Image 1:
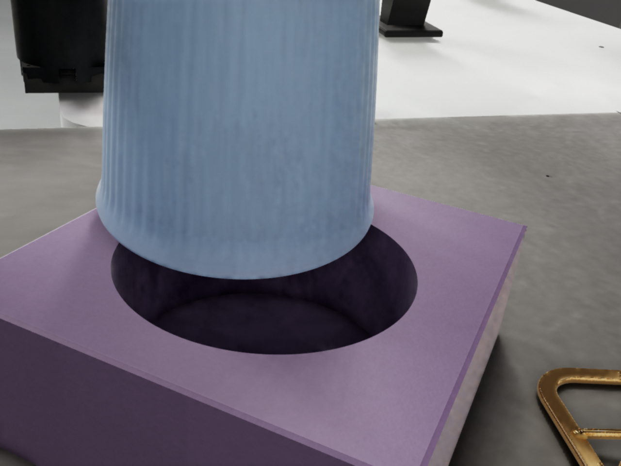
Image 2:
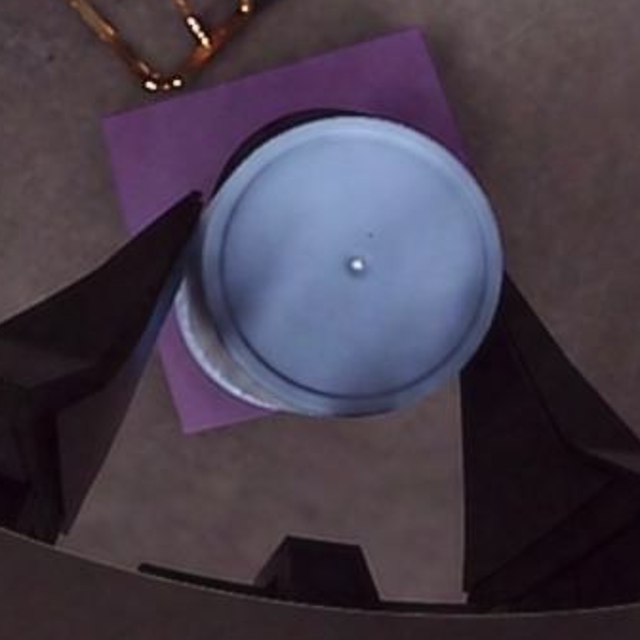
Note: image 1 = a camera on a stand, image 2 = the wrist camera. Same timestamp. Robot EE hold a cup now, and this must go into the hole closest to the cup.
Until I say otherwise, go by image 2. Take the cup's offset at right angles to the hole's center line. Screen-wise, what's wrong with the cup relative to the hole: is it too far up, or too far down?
It's too far down on the screen.
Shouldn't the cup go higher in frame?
Yes
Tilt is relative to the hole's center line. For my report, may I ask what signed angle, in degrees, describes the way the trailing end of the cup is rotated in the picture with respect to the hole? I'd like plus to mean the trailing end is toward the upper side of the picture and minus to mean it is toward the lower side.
+5°
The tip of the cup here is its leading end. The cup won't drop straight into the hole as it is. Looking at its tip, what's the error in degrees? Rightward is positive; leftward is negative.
-5°
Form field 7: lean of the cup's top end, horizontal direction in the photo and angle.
Right, 5°
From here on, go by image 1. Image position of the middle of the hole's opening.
[267, 260]
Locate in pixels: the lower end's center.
[238, 196]
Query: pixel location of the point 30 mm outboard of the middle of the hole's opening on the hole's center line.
[274, 162]
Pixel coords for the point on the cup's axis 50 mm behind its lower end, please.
[245, 37]
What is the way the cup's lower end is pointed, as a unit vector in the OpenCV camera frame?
[-0.10, 0.83, 0.56]
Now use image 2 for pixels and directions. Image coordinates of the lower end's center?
[299, 290]
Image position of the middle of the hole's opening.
[327, 223]
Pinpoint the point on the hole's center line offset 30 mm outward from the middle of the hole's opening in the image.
[333, 216]
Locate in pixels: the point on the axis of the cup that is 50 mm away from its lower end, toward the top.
[317, 282]
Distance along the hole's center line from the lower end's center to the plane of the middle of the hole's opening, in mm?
8.1 mm
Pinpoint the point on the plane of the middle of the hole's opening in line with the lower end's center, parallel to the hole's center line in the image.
[298, 289]
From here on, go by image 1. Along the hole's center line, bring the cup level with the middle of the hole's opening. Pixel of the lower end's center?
[237, 220]
